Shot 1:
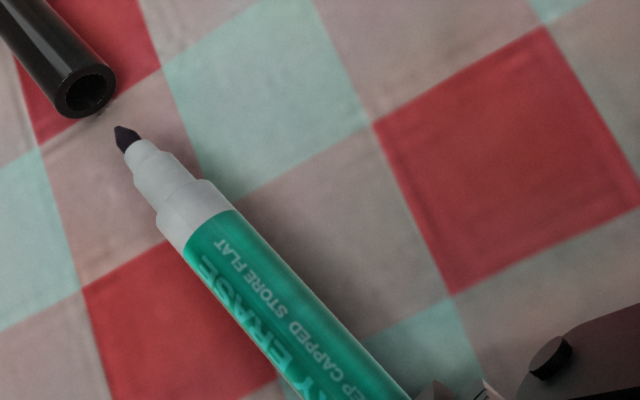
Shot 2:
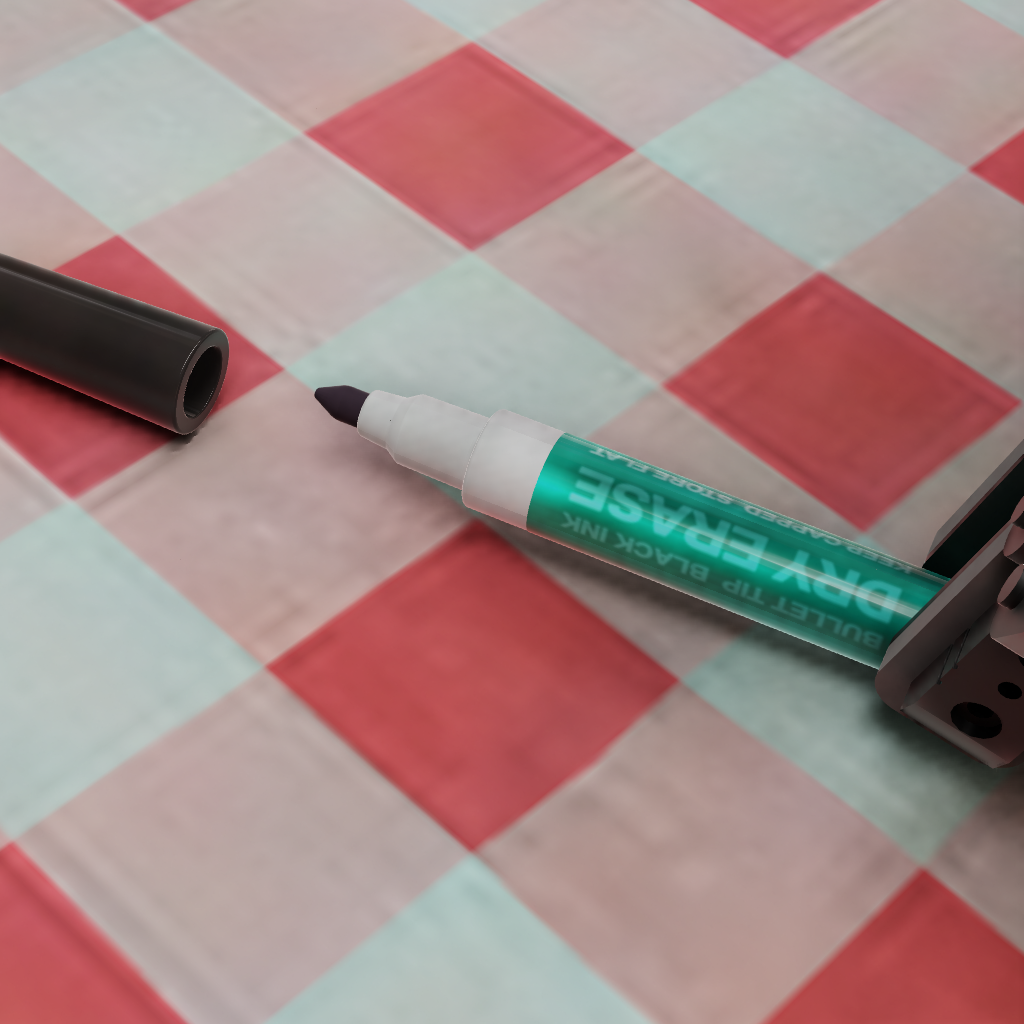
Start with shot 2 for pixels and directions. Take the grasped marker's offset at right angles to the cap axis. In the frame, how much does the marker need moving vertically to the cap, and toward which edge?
5 mm, toward the bottom edge
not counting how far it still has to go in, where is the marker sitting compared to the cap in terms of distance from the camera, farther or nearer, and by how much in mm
nearer, 3 mm
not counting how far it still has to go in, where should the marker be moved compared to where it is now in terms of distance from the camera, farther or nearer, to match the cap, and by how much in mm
farther, 3 mm
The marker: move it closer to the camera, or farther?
Farther
